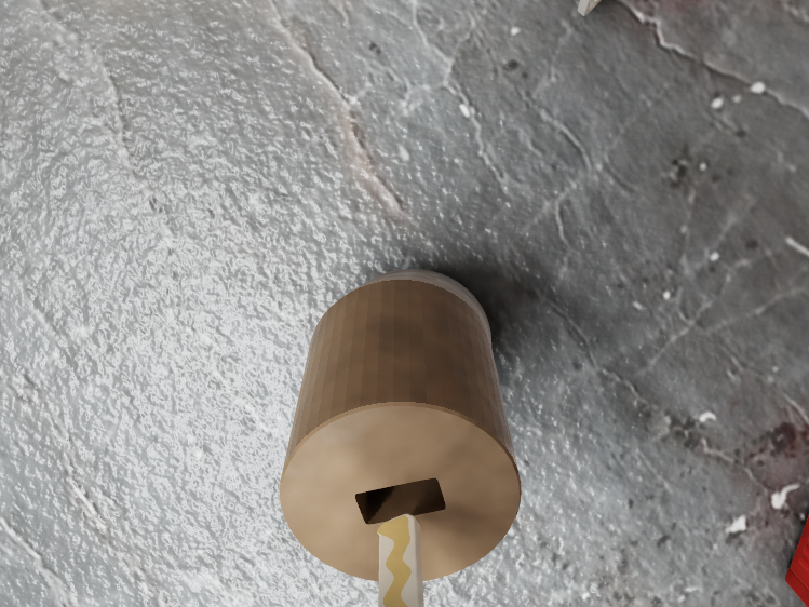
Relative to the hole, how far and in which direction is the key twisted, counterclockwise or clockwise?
It's twisted 11.8° counterclockwise.

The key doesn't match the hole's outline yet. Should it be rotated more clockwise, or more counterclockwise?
It should be rotated more clockwise.
